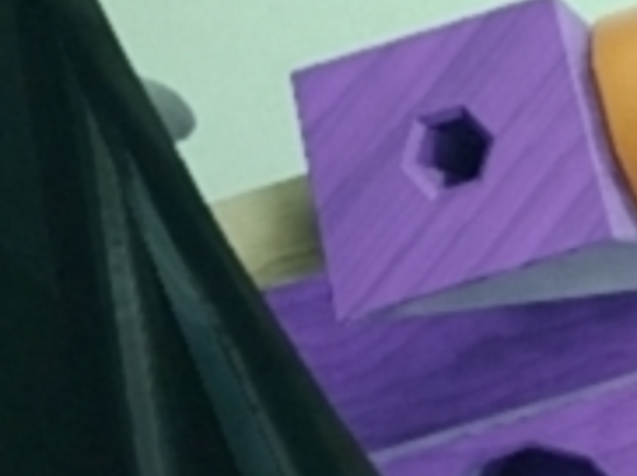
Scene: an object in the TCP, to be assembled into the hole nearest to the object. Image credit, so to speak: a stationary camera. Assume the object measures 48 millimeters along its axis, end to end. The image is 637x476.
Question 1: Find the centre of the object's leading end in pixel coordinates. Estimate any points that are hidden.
(182, 126)

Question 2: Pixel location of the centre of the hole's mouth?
(446, 151)

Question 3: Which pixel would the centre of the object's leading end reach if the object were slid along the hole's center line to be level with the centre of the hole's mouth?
(347, 160)

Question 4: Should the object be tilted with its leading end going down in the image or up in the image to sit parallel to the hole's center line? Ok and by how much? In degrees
Can't tell exactly from this view: probably between 37° up and 3° down. A closer look or another angle would help.

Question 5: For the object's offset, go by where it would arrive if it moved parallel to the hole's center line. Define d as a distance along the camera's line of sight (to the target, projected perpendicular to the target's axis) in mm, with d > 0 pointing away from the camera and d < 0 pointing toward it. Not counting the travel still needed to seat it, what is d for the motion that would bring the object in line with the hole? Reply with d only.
-8.1

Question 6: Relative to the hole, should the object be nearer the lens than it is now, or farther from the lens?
Nearer

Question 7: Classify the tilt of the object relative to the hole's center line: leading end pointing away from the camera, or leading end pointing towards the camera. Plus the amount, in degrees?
Unclear from this view: probably between 29° towards and 11° away. A closer look or another angle would help.
